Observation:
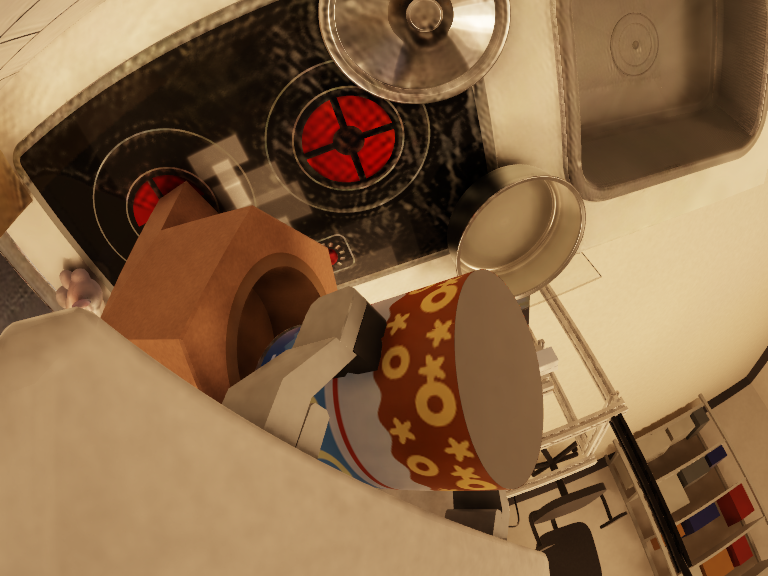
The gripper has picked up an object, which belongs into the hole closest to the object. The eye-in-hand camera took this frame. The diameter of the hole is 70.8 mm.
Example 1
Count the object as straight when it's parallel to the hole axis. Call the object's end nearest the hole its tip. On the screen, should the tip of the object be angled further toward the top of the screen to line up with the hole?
Yes
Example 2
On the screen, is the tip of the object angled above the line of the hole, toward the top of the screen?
No
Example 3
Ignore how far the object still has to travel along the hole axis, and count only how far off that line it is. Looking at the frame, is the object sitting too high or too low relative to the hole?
Too low
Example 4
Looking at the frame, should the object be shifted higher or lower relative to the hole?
Higher
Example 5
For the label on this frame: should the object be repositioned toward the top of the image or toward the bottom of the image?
Top
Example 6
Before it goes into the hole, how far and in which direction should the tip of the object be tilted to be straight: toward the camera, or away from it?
18° toward the camera
